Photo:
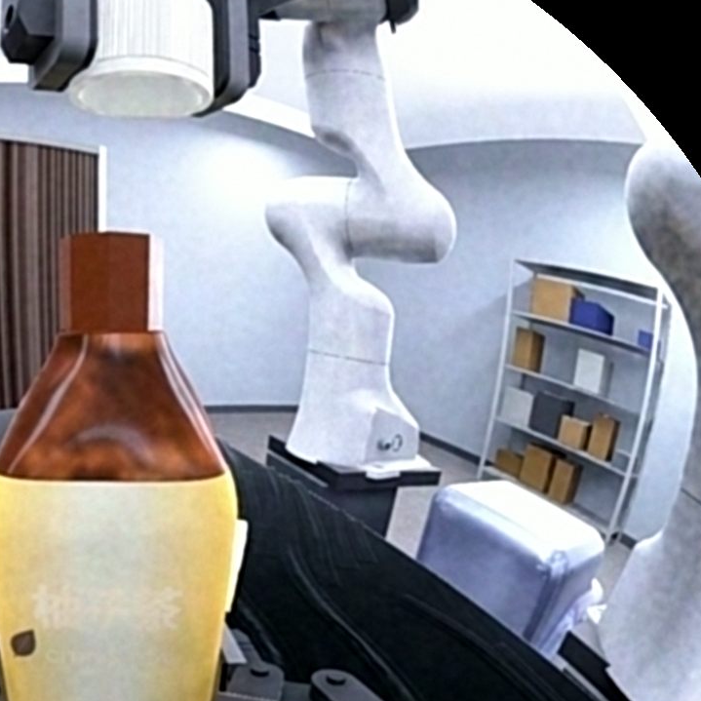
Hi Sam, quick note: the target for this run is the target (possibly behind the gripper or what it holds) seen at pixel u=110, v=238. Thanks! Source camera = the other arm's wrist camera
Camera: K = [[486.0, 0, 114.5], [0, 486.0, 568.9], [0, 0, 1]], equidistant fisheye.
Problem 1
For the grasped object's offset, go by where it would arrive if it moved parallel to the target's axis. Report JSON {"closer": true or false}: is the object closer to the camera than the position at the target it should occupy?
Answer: {"closer": true}
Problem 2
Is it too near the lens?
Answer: Yes
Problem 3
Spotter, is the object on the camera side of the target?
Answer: Yes
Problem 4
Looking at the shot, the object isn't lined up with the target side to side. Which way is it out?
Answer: Right
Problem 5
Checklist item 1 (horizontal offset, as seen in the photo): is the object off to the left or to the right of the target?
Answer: Right
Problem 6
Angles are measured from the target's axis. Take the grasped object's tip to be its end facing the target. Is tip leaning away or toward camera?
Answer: away
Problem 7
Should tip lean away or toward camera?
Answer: toward
